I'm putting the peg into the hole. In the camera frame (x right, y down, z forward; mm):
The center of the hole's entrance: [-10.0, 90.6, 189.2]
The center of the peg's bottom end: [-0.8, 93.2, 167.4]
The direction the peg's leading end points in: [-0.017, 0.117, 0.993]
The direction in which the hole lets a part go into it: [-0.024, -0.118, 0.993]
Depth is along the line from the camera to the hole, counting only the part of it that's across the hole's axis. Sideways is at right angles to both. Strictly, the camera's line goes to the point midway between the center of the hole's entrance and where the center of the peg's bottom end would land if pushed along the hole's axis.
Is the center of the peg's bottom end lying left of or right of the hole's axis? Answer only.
Right
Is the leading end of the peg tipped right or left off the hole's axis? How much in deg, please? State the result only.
Right, 1 deg
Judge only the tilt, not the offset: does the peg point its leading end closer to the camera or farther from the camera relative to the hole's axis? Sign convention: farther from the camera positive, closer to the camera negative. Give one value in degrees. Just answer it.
13
